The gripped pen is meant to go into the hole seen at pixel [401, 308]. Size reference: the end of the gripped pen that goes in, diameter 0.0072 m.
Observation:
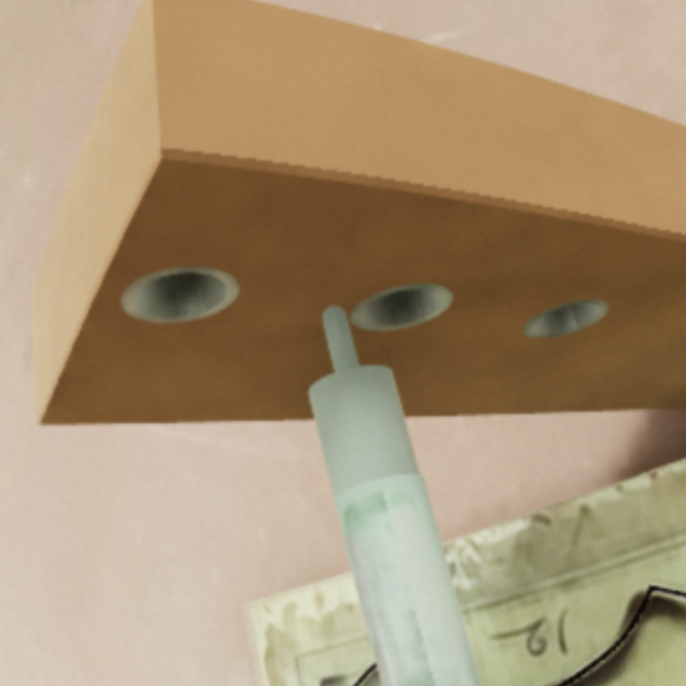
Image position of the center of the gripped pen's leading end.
(331, 307)

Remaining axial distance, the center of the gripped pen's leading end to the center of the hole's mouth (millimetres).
1.9 mm

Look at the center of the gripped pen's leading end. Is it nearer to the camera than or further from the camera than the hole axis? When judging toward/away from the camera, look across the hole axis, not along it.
Nearer

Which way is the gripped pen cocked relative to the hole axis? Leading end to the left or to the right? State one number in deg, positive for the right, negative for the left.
-2

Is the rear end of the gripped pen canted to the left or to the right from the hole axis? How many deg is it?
2 degrees right

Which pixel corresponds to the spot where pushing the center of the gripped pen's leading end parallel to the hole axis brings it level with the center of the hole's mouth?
(328, 287)

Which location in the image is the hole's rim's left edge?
(360, 317)

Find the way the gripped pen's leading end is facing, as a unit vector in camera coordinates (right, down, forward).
[-0.26, -0.91, 0.31]

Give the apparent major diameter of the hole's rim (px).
84

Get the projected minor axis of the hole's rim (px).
33

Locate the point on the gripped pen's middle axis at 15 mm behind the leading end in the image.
(373, 471)

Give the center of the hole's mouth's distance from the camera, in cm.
8.1 cm

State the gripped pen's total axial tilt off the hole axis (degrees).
2
